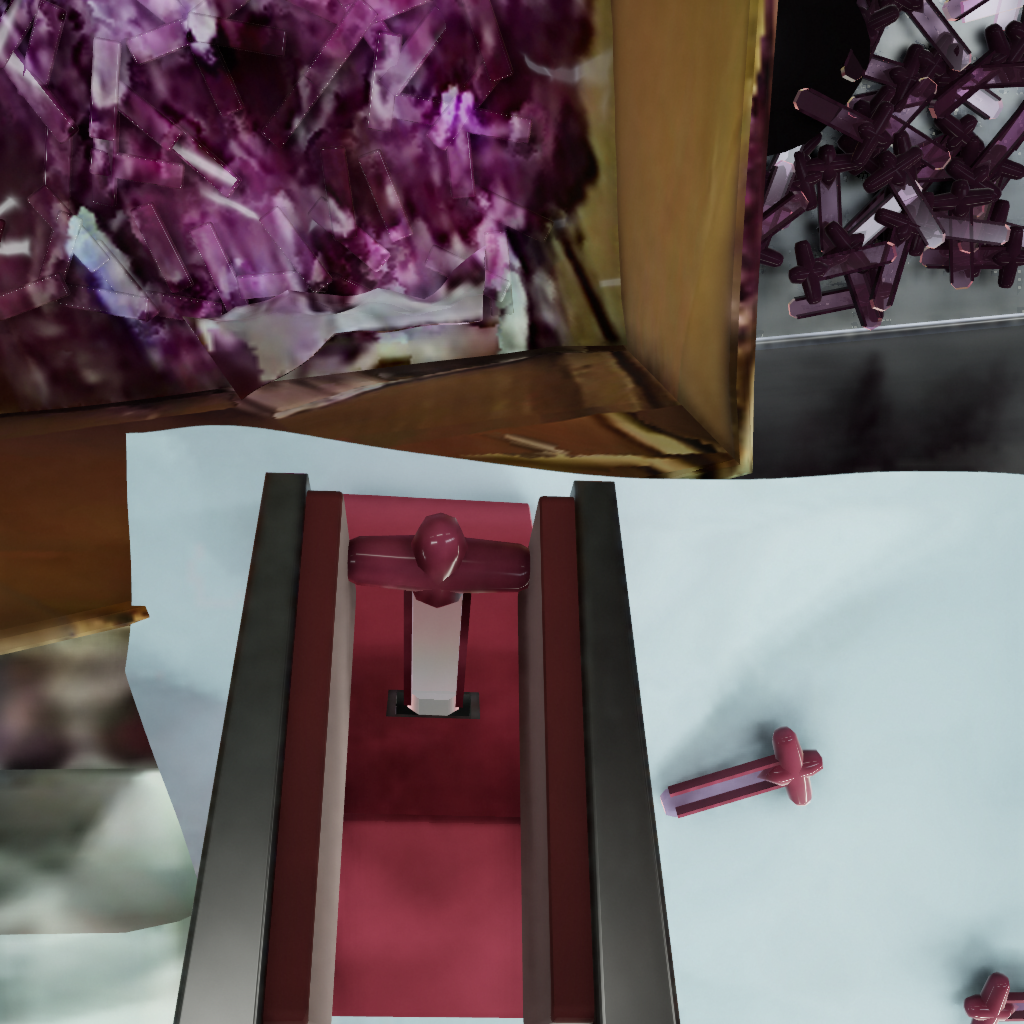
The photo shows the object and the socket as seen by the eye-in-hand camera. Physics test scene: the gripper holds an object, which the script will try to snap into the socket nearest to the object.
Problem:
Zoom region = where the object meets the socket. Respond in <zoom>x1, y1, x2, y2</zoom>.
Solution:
<zoom>250, 390, 710, 850</zoom>
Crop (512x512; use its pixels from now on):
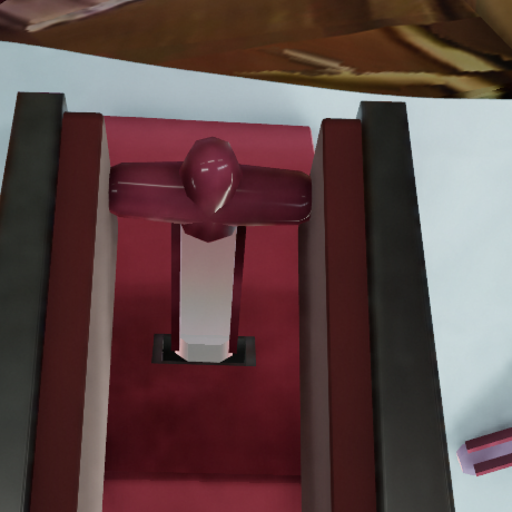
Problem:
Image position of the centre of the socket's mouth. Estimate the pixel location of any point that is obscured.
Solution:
(204, 349)
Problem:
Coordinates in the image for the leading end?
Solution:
(204, 353)
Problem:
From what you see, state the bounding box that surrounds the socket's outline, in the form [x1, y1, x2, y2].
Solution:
[161, 336, 246, 363]
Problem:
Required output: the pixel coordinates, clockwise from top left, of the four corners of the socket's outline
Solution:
(163, 336), (245, 338), (246, 363), (161, 360)
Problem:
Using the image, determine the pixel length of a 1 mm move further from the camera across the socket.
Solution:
5.6
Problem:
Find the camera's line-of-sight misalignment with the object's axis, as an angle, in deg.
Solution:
31°
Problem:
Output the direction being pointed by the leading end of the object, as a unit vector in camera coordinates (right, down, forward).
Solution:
[-0.07, 0.66, 0.75]
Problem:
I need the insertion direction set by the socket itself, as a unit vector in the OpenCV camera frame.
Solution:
[-0.07, 0.91, 0.41]
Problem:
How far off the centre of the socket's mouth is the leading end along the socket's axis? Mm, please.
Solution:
1.7 mm
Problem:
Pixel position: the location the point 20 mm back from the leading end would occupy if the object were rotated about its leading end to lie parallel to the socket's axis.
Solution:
(212, 172)
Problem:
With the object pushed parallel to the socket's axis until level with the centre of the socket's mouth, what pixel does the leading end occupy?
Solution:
(203, 367)
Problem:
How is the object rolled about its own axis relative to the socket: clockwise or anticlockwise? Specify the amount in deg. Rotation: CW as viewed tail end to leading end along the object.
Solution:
Clockwise, 1°
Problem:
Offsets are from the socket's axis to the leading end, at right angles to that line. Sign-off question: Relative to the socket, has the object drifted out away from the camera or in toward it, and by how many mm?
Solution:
In toward the camera, 3.2 mm
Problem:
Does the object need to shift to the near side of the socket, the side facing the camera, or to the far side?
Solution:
far
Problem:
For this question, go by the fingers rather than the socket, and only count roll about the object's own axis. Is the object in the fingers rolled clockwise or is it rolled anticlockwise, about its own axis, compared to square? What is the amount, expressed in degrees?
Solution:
Clockwise, 2°
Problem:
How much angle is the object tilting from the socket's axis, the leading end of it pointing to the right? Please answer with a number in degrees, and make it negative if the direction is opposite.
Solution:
0
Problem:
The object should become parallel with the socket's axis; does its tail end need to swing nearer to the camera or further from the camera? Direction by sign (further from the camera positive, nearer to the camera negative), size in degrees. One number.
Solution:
25
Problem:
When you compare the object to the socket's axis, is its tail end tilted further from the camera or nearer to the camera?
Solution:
Nearer
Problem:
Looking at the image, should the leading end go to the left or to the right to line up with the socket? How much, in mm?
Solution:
0.0 mm
